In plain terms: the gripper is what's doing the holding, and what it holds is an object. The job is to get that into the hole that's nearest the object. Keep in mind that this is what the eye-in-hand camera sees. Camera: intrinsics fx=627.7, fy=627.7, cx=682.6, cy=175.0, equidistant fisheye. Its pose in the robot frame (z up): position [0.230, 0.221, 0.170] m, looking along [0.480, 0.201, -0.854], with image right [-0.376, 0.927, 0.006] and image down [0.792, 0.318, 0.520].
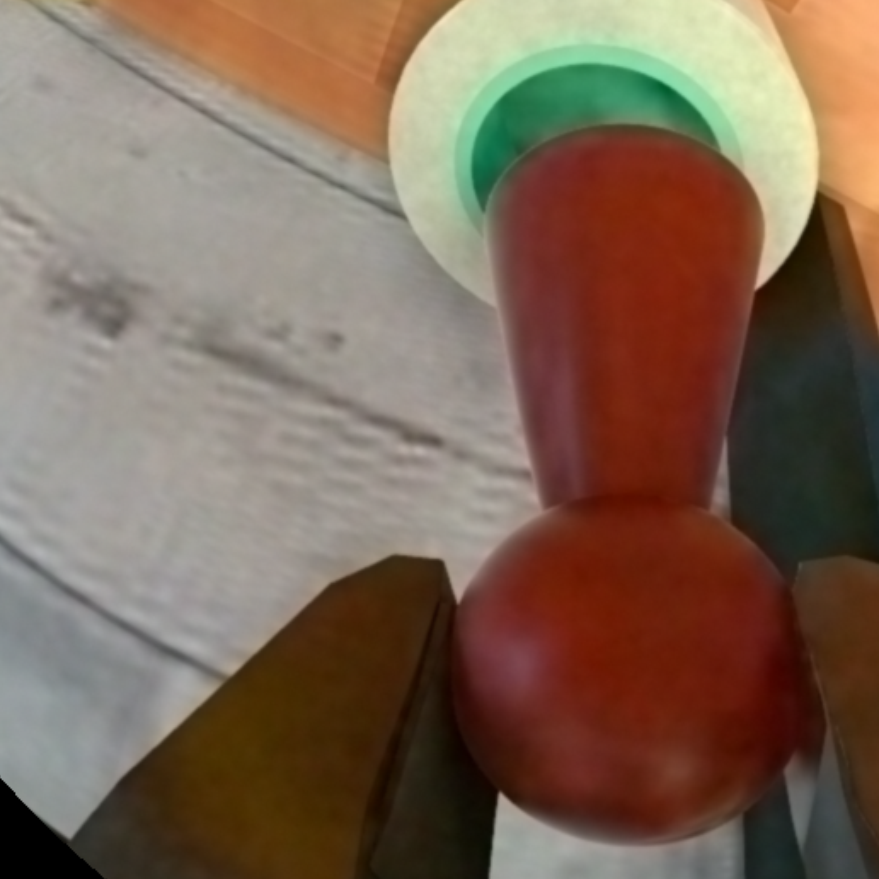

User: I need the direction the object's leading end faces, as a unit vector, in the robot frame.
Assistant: [-0.07, -0.09, -0.99]
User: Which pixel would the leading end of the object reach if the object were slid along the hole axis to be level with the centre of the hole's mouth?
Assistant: (630, 183)
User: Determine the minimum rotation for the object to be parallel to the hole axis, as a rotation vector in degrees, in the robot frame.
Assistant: [5, -4, 0]
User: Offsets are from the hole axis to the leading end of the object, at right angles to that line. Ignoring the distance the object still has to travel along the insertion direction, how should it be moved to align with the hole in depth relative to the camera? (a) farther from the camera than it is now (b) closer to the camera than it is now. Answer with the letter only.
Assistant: a
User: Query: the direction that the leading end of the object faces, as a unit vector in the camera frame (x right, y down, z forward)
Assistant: [-0.06, -0.60, 0.79]
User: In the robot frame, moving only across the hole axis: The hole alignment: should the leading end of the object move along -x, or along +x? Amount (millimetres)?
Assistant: +x, 2.4 mm
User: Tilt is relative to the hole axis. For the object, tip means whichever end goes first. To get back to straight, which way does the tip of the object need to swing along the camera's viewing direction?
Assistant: Away from the camera
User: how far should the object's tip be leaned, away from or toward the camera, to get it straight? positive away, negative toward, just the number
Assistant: +5°
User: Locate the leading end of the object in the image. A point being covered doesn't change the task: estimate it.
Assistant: (624, 238)
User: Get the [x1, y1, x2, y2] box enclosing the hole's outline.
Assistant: [471, 63, 726, 283]
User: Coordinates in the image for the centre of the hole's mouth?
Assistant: (596, 185)
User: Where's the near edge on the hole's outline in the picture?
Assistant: (614, 65)
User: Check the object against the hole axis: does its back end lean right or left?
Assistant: right
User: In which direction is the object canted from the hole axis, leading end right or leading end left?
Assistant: left
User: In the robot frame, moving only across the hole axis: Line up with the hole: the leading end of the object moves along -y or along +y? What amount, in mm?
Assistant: -y, 5.0 mm
